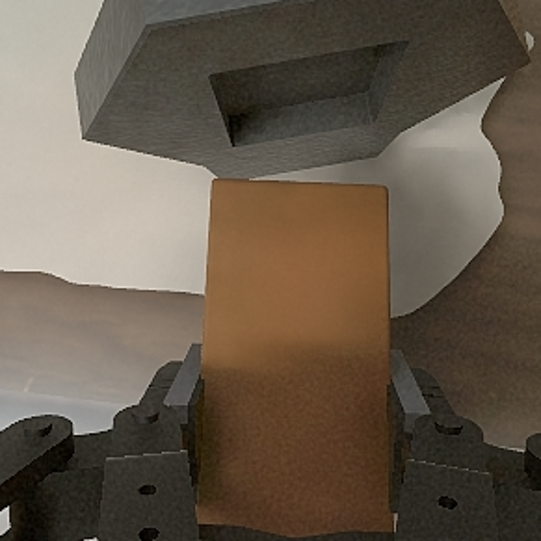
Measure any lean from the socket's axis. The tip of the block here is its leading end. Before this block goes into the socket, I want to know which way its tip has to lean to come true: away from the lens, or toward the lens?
Toward the lens

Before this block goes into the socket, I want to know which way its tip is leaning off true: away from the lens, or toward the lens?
Away from the lens

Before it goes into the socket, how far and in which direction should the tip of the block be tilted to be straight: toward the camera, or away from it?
7° toward the camera

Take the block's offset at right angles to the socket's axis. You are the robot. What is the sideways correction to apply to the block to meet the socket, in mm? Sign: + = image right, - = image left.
+6.9 mm

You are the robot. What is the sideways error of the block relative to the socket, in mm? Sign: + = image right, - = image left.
-6.9 mm

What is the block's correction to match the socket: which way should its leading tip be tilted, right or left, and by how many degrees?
Left, 12 degrees

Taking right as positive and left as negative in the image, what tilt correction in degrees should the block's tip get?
-12°

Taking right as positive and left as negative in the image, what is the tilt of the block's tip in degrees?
12°

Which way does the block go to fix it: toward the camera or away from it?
Toward the camera, 13.8 mm.

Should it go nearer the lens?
Yes
